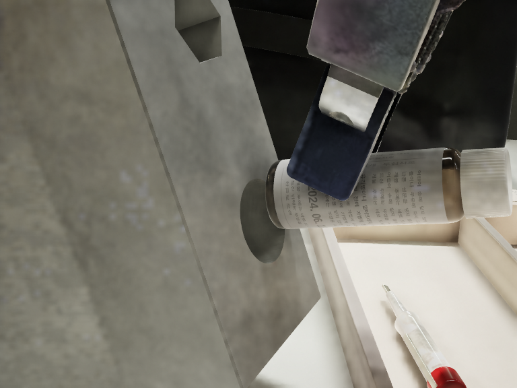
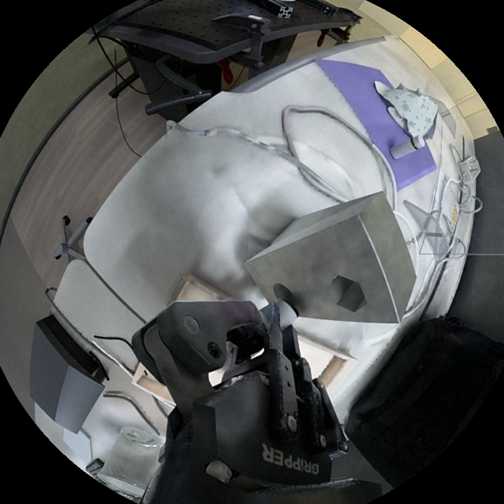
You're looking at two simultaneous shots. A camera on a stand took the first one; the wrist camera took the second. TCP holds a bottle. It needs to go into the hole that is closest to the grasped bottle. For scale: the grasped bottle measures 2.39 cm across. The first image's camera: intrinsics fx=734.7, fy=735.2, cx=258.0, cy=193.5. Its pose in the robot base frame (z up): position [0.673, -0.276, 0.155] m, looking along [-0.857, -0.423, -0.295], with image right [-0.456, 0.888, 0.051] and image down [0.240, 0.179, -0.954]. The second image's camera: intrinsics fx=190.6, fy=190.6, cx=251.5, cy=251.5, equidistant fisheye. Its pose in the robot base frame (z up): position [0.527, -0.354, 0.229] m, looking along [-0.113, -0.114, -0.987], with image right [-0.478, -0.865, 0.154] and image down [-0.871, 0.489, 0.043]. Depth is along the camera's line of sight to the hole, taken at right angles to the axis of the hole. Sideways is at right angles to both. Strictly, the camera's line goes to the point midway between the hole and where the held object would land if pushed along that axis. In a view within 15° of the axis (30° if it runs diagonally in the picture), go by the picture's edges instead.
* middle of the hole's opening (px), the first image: (263, 220)
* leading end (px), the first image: (276, 194)
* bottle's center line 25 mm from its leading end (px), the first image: (346, 190)
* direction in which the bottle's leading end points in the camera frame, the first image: [-0.92, 0.05, 0.39]
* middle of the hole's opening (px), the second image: (284, 296)
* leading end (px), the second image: (290, 306)
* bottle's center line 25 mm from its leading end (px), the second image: (269, 325)
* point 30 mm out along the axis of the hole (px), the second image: (259, 317)
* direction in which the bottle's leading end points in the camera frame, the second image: [0.76, -0.57, 0.31]
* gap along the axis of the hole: 3.3 mm
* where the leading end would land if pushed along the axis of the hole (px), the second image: (292, 303)
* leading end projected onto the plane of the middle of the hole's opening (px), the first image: (268, 196)
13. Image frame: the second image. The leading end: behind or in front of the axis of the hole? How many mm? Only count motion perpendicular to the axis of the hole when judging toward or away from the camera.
2.5 mm in front
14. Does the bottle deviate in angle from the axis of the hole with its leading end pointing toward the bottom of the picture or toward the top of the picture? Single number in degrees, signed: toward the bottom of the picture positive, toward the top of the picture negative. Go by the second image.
-1
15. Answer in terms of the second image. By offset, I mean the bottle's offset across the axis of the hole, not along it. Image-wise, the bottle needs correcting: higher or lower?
Higher
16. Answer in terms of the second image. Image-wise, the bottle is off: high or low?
Low
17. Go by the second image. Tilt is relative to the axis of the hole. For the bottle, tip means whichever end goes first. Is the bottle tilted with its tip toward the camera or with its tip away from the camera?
It's tilted 10° with its tip toward the camera.
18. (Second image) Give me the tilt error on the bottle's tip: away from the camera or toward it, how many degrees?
Toward the camera, 10°
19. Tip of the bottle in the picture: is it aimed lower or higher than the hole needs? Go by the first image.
higher
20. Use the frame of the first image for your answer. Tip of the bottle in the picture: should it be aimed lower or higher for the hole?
lower
